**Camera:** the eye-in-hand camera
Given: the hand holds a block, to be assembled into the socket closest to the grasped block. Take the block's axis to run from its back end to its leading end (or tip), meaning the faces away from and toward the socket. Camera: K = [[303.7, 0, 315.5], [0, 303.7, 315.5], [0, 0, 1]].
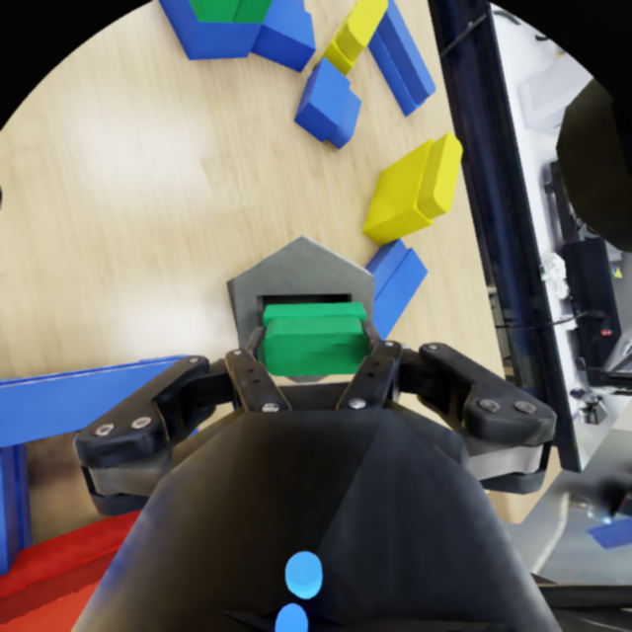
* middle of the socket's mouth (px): [304, 317]
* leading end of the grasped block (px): [314, 324]
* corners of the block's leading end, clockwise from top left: [266, 304], [361, 302], [359, 343], [270, 345]
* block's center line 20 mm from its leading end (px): [315, 338]
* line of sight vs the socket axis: 18°
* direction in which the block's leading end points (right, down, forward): [-0.02, -0.41, 0.91]
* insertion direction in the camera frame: [-0.01, -0.30, 0.95]
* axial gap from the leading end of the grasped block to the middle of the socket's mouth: 6.7 mm
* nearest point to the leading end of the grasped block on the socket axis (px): [304, 320]
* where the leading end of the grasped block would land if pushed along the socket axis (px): [314, 321]
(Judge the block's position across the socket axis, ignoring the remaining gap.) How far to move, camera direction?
2.5 mm toward the camera.
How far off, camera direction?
2.5 mm too far from the camera.
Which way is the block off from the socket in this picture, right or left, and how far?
Right, 7.0 mm
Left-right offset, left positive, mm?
-7.0 mm
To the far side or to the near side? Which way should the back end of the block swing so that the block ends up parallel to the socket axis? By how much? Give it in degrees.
7° to the near side
